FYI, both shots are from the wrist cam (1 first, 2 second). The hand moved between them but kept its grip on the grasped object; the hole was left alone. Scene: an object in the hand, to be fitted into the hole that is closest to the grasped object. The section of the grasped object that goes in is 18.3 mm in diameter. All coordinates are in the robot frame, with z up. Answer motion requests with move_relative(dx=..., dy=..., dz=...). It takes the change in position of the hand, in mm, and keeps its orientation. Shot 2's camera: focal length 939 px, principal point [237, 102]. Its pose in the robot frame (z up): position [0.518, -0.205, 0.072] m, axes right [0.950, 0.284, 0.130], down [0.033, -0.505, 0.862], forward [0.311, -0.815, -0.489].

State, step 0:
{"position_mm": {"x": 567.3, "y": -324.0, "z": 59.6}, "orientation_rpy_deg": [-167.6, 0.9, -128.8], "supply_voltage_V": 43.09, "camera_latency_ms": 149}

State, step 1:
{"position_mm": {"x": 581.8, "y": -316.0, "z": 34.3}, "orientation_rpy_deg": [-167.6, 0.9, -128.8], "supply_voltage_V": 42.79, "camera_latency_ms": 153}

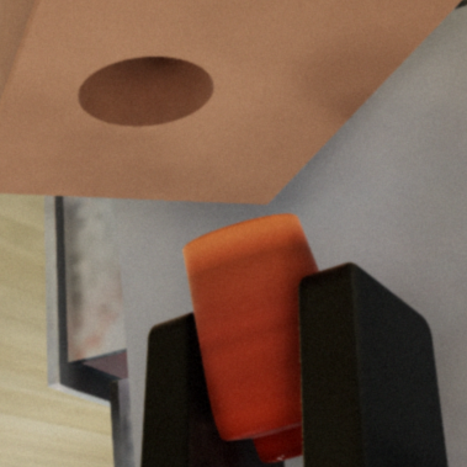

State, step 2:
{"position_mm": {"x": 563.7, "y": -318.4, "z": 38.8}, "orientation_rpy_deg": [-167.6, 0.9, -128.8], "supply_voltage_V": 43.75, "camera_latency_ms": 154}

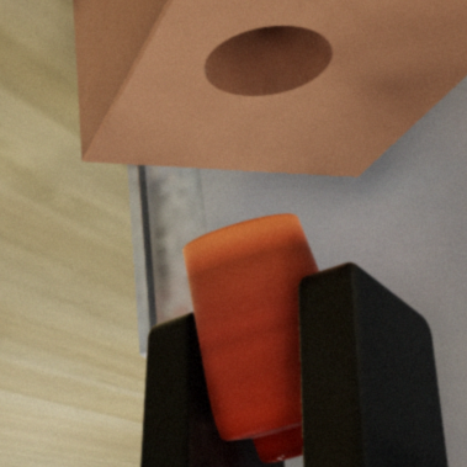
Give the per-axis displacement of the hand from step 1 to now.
{"x": -18.1, "y": -2.4, "z": 4.5}
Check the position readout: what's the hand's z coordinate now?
38.8 mm
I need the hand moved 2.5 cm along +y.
move_relative(dx=0.0, dy=25.0, dz=0.0)
